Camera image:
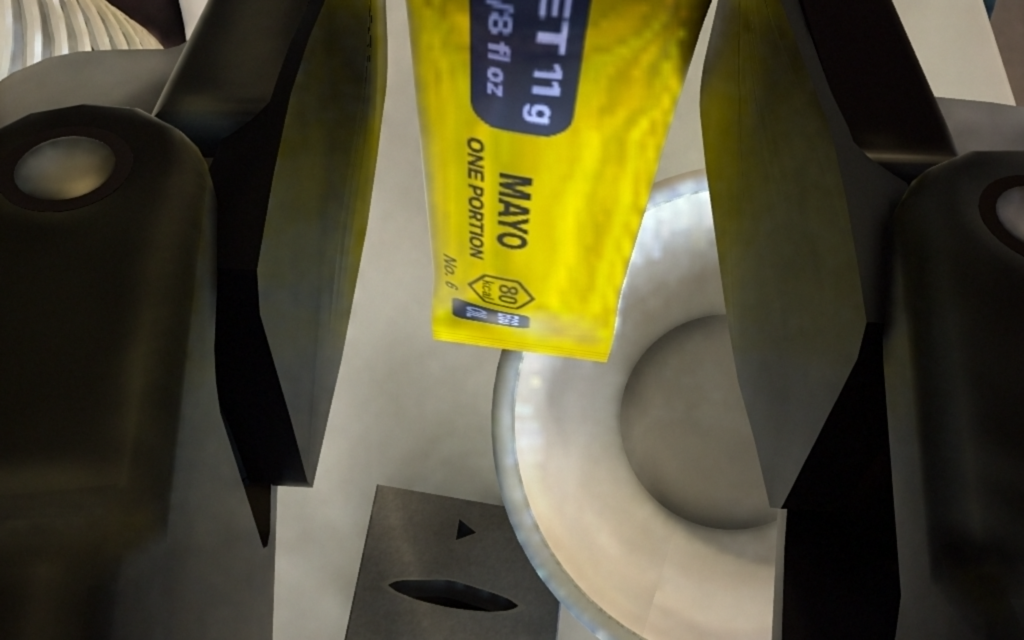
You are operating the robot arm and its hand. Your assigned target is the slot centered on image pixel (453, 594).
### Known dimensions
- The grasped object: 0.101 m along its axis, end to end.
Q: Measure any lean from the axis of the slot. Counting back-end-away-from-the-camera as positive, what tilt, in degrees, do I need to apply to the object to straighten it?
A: 6 degrees
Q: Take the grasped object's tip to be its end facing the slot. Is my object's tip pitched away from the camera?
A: Yes.
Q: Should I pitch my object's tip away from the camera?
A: No.
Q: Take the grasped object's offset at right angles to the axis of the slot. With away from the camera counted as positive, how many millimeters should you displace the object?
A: -22.2 mm
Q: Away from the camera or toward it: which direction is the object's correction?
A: Toward the camera.
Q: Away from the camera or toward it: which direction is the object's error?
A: Away from the camera.
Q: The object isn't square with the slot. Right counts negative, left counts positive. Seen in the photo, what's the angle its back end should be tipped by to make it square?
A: -5°
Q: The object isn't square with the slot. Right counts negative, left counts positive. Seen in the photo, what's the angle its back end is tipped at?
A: 5°
